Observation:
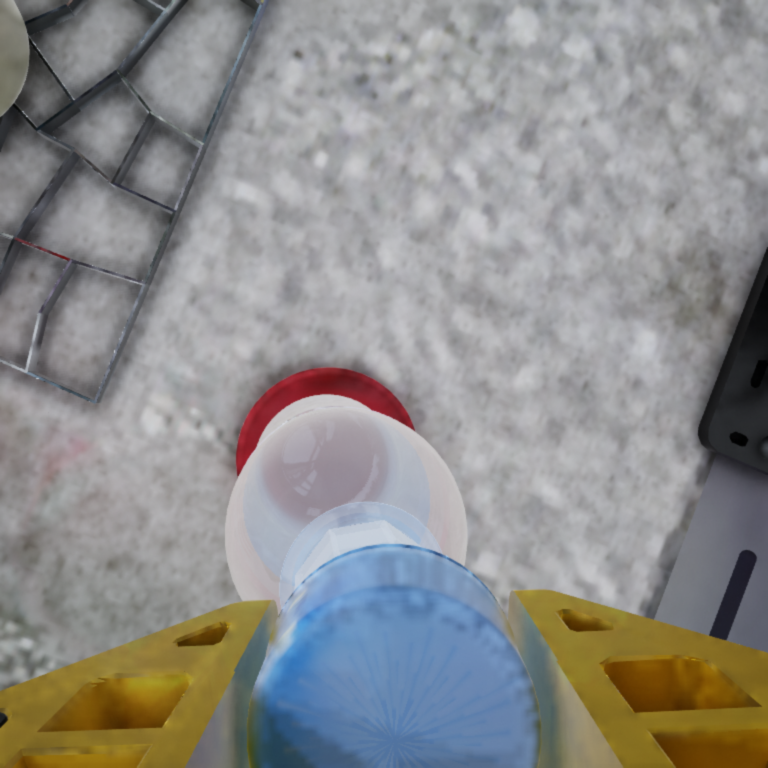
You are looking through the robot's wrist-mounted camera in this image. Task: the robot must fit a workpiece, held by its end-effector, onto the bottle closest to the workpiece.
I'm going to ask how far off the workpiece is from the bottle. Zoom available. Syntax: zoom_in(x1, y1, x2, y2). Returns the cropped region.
zoom_in(190, 338, 620, 768)
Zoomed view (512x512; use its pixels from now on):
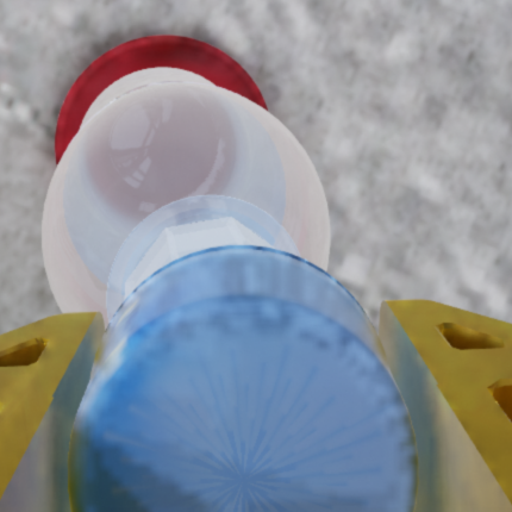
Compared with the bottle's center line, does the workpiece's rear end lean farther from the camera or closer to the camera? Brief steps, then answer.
Leading end at (240, 389)
10 mm back along its center line: (241, 432)
If it were straight, that would be at (254, 432)
The difference has a component of 4.9 px closer to the camera
At about 10.07 px/mm, that's 4.9 / 10.07 = 0.5 mm
Its rear end leans asin(0.5 / 10) = 3° that way, so its leading end points farther from the camera
Final answer: Closer
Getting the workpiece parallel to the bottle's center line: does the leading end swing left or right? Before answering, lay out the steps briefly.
Leading end at (240, 389)
10 mm back along its center line: (241, 432)
If it were straight, that would be at (254, 432)
The difference has a component of 11.8 px left
At about 10.38 px/mm, that's 11.8 / 10.38 = 1.1 mm
Its rear end leans asin(1.1 / 10) = 6° that way, so its leading end points right
Final answer: Left
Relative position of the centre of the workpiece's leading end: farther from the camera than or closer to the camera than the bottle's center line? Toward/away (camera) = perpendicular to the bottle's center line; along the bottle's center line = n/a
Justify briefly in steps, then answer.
Leading end at (240, 389), bottle at (221, 338)
Gap along the axis ≈ 20.8 mm
Pushed straight on, it lands at (219, 324)
Its miss has a component of 13.4 px closer to the camera
Scale that way ≈ 7.27 px/mm
Offset = 13.4 / 7.27 = 1.8 mm
Final answer: Closer
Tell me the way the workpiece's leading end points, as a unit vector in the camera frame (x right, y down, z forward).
[0.00, 0.01, 1.00]
